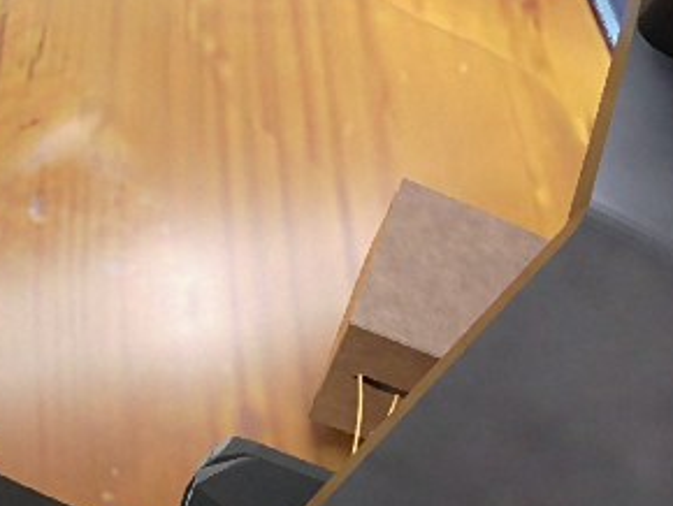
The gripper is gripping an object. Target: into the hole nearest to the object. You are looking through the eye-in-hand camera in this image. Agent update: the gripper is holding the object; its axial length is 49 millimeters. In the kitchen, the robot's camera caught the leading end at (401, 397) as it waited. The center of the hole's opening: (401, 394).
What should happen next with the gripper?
Swing the object's tail end 6 degrees away from the camera, pivoting on its leading end. Then guide it straight in.

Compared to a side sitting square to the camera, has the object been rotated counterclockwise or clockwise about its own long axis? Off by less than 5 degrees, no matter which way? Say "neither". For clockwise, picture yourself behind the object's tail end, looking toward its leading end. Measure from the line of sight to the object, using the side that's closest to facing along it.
clockwise

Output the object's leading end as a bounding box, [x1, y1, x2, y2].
[360, 374, 440, 418]

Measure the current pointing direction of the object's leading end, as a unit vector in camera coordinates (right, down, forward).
[0.17, -0.78, 0.60]

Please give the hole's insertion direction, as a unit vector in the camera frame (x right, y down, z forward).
[0.21, -0.83, 0.52]

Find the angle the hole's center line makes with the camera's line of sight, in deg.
61

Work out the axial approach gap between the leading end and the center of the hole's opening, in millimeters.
1

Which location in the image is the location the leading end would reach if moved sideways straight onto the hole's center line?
(400, 398)

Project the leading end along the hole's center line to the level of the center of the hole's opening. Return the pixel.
(402, 393)
